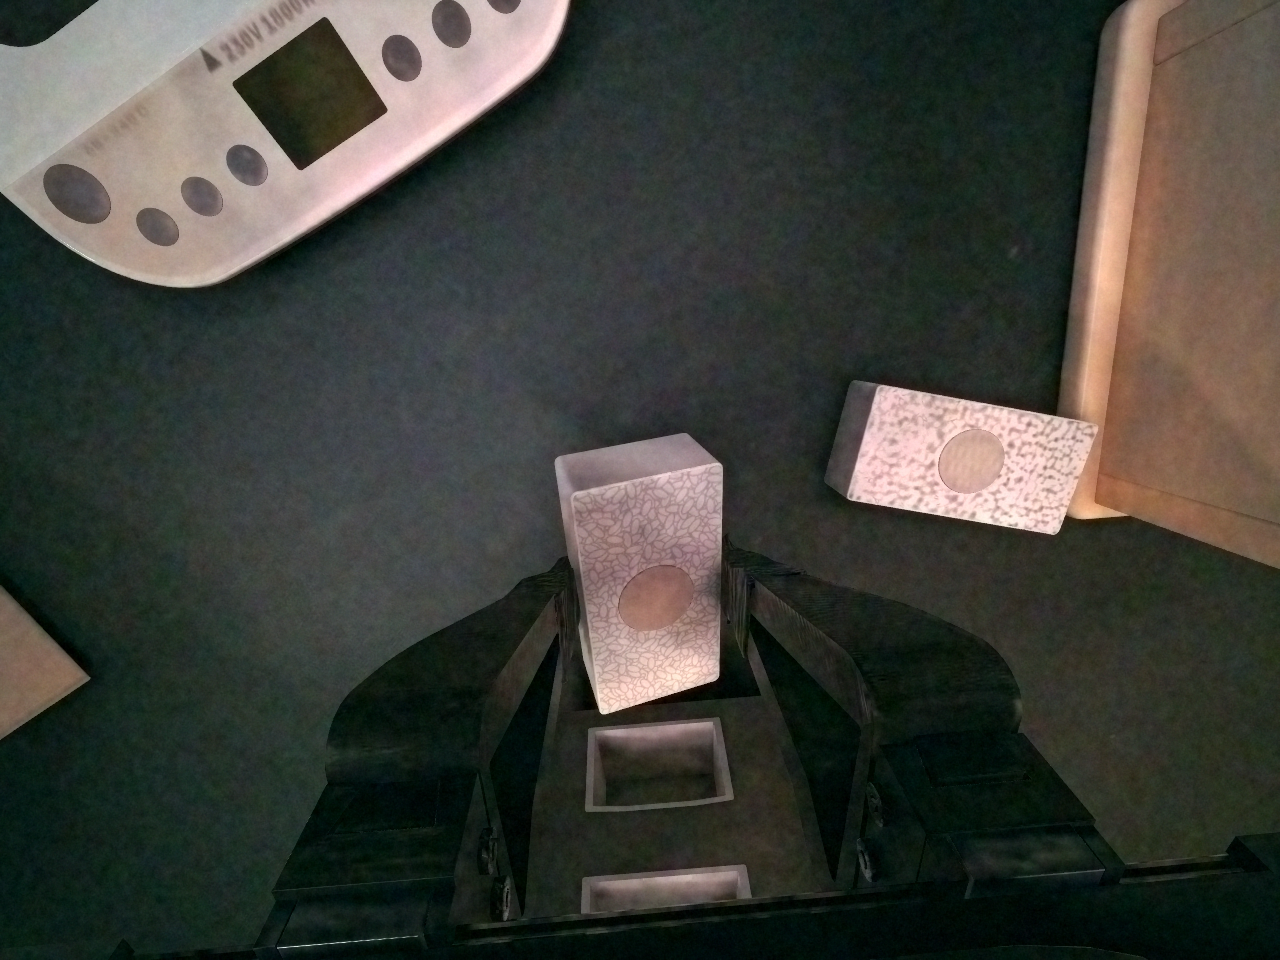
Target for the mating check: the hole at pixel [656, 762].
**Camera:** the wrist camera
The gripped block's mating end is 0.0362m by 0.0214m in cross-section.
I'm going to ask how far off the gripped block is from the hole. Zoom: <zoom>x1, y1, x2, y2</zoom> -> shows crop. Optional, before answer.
<zoom>460, 440, 950, 930</zoom>
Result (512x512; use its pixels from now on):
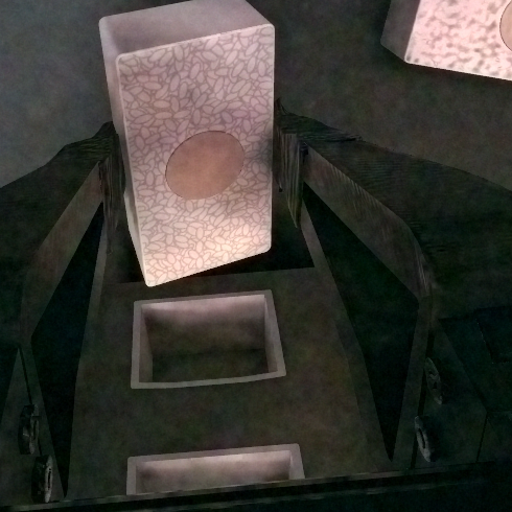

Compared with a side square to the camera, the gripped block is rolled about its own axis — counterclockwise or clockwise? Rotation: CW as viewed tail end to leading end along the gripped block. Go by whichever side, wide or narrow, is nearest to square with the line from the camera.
counterclockwise

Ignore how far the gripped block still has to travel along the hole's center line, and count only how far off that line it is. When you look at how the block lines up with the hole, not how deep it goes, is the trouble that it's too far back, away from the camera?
Yes

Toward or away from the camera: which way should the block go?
Toward the camera

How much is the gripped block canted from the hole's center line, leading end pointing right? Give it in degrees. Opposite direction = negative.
-1

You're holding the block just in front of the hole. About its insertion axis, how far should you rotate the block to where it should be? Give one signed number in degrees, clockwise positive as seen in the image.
+16°

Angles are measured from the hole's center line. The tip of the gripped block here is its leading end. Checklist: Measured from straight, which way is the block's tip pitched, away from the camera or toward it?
The tip is pitched 7° toward the camera.

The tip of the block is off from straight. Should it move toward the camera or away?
away

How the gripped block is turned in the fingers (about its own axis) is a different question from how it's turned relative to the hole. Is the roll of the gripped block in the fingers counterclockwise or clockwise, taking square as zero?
counterclockwise

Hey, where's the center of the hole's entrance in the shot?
[205, 337]

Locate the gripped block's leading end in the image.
[198, 241]

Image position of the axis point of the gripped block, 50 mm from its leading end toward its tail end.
[187, 94]

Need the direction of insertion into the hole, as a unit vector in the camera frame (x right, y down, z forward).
[0.08, 0.82, 0.56]

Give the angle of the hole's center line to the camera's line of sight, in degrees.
28°

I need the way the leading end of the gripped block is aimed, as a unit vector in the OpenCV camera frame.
[0.06, 0.89, 0.46]

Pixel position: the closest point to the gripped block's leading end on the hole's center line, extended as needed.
[200, 290]

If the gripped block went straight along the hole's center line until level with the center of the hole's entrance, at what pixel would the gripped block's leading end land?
[203, 289]
